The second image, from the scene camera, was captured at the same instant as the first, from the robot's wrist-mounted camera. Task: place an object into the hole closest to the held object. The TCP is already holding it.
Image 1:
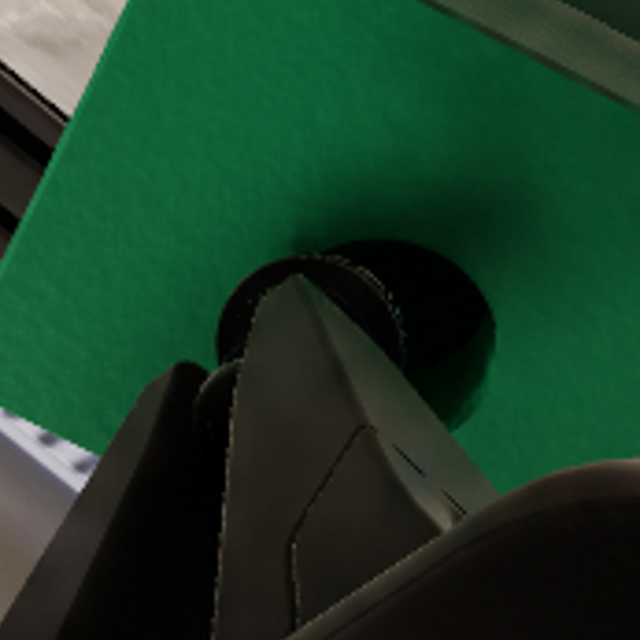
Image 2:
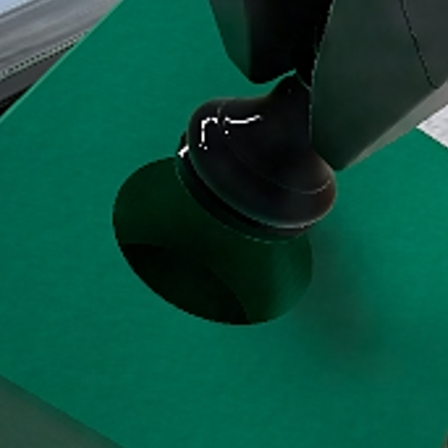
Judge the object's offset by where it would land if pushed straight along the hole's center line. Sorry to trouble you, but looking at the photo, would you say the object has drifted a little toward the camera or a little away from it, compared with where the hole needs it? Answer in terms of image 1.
toward
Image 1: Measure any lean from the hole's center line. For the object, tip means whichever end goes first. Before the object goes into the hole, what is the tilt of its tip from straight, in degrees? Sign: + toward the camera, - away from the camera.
-8°
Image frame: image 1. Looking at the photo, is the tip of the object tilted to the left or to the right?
To the right.
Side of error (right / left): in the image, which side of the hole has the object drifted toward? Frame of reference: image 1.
Left
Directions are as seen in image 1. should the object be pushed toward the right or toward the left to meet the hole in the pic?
toward the right
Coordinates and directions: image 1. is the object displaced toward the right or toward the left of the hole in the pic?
toward the left
